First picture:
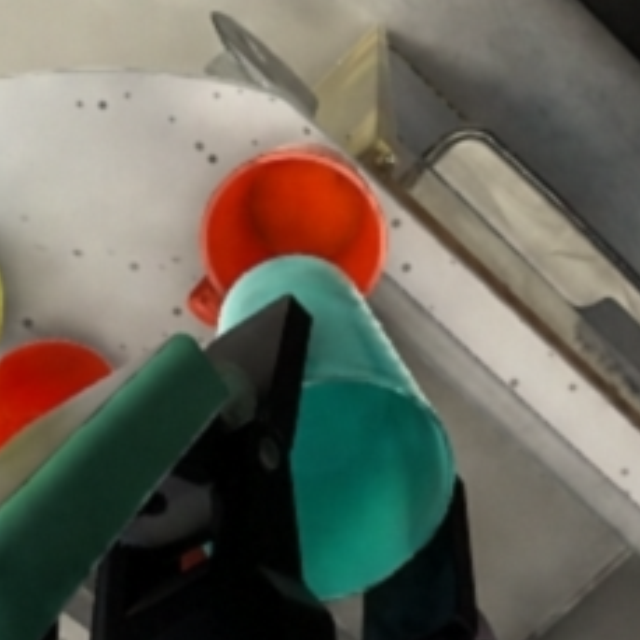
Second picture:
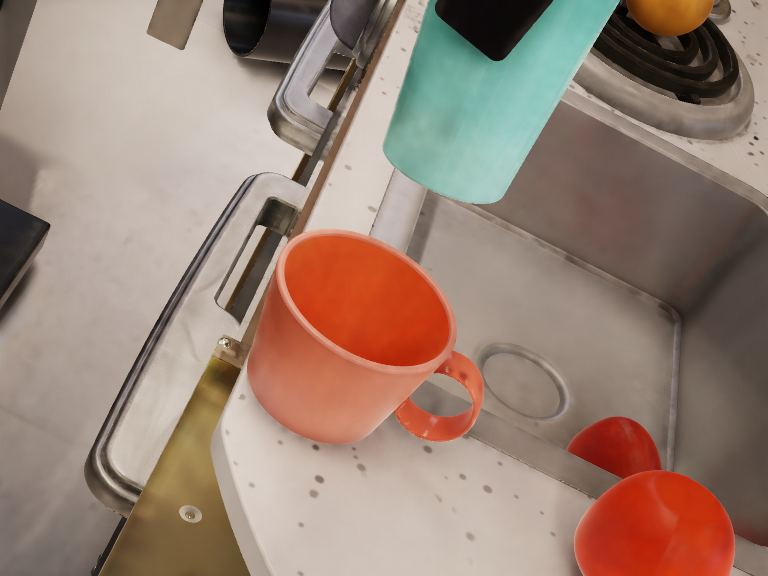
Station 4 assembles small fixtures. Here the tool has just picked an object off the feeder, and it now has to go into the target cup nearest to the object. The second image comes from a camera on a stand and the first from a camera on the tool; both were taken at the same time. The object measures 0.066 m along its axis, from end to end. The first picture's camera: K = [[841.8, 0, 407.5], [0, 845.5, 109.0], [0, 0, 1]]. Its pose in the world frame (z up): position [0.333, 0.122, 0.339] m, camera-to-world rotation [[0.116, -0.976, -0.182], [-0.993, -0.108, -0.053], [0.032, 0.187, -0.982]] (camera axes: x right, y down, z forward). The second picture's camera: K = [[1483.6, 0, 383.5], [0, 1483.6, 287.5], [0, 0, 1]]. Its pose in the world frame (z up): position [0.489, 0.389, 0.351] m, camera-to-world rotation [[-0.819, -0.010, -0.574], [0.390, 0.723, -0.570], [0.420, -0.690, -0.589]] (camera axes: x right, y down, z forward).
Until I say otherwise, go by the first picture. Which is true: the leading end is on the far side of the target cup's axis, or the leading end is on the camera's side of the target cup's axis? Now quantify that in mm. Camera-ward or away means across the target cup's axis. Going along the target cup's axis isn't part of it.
2.7 mm to the far side

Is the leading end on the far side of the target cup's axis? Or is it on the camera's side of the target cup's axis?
Far side

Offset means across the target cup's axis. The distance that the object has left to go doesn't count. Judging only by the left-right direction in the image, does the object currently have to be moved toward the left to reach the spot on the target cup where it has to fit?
Yes

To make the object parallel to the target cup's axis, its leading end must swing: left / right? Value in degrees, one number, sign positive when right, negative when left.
13

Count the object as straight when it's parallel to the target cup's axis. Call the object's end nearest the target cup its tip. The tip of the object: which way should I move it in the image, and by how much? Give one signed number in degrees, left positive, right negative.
-13°

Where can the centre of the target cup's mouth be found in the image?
(293, 243)

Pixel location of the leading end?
(291, 319)

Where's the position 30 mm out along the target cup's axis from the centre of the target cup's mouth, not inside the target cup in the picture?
(282, 280)

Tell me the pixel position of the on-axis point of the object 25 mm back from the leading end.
(303, 372)

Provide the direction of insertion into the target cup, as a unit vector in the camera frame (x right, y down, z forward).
[-0.03, -0.19, 0.98]

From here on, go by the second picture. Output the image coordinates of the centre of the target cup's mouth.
(369, 296)

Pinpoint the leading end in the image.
(442, 171)

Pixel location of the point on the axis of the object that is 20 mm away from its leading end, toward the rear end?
(469, 108)

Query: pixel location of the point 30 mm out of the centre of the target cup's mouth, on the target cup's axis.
(413, 224)

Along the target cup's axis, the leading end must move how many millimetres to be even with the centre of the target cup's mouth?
46.4 mm

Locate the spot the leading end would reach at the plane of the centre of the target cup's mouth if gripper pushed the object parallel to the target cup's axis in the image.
(373, 285)

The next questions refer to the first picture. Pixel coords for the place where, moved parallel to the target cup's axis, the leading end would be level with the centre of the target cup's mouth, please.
(307, 255)
